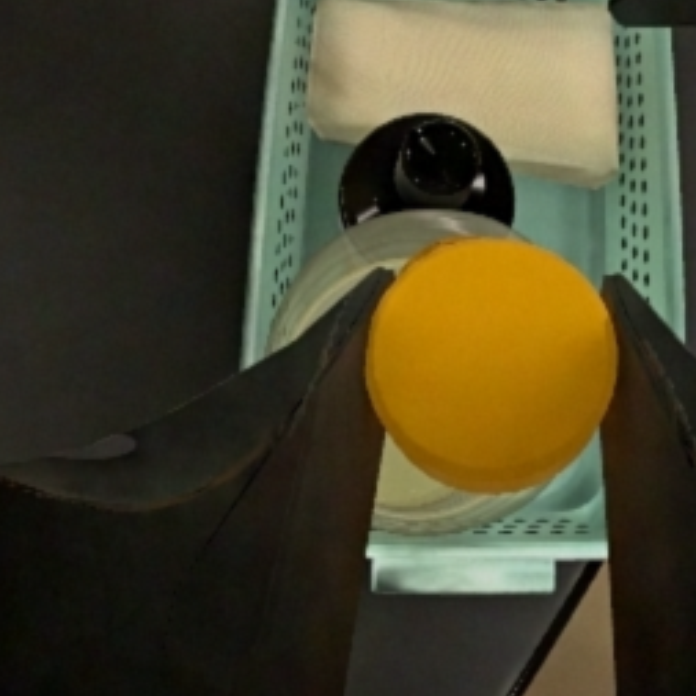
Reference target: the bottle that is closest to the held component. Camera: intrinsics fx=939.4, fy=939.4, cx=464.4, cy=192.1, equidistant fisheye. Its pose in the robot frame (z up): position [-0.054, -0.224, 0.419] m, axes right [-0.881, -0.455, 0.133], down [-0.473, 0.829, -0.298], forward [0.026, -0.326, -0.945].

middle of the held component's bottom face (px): (492, 381)
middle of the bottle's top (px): (477, 313)
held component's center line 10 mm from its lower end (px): (491, 363)
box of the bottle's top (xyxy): [397, 236, 555, 392]
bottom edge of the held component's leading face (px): (492, 495)
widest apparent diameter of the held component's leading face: 230 px
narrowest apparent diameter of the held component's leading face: 219 px
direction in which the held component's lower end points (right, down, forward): [0.04, 0.43, 0.90]

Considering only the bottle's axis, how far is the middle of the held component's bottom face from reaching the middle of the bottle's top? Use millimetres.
Can't tell exactly when looking along the axis: about 12 to 29 mm. A look from the side would settle it.
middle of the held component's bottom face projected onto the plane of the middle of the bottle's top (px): (469, 395)
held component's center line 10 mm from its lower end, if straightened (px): (504, 373)

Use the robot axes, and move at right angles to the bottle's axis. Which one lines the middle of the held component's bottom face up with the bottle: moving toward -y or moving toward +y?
-y

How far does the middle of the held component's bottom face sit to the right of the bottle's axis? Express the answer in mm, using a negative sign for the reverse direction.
-1

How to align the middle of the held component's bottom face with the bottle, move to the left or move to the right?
right

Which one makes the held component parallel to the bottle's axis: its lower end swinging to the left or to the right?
left

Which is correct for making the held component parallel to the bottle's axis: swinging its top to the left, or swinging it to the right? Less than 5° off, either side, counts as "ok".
right

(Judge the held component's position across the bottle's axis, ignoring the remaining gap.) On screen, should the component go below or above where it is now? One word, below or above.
above

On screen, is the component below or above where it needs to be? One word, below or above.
below

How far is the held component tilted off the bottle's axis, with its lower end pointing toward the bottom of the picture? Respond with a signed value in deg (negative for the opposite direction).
+8

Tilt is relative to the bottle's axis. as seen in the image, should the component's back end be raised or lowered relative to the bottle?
it should be lowered.

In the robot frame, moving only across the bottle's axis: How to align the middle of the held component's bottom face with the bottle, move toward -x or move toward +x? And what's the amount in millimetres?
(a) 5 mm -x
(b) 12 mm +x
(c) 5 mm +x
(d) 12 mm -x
c

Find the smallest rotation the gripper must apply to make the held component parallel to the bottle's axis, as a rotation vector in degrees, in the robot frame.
[-2, -12, 0]

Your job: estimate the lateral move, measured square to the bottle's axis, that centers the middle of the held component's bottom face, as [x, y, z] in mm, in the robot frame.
[5.2, -13.1, 0.0]
